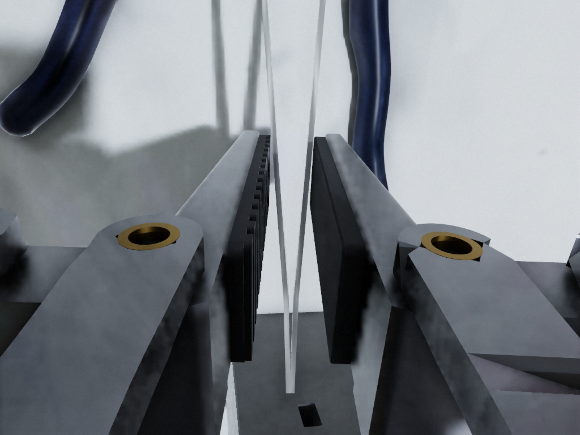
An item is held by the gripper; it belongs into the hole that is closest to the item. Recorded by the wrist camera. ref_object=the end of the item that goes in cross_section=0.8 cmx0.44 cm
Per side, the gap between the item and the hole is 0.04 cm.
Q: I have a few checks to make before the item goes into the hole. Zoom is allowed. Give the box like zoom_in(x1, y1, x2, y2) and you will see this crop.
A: zoom_in(200, 235, 400, 435)
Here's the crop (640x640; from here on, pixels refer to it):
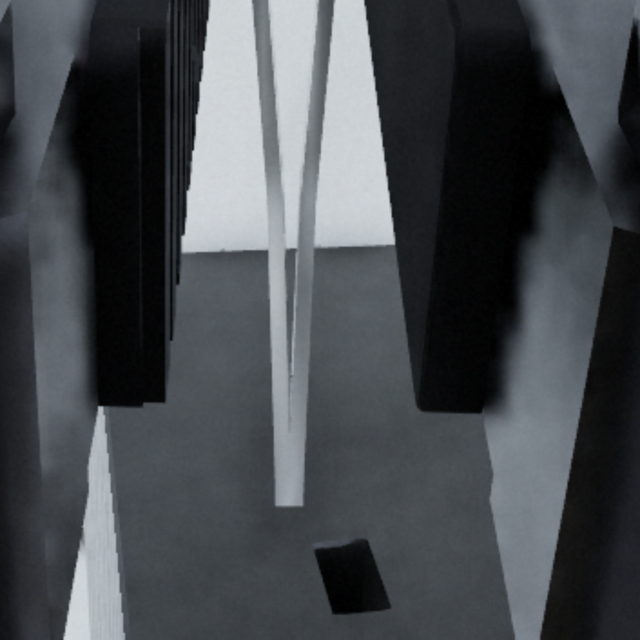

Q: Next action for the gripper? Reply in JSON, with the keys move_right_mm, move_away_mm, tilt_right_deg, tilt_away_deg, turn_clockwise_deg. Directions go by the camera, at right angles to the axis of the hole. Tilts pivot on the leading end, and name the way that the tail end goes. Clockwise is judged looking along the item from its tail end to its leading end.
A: {"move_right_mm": 6.3, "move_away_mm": -6.7, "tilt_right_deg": 4, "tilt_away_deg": -5, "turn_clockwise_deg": -12}
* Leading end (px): [289, 487]
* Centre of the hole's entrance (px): [350, 574]
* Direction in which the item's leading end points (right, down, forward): [-0.01, 0.99, 0.17]
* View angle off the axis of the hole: 49 degrees
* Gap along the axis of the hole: 3.2 mm
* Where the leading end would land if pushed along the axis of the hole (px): [287, 515]
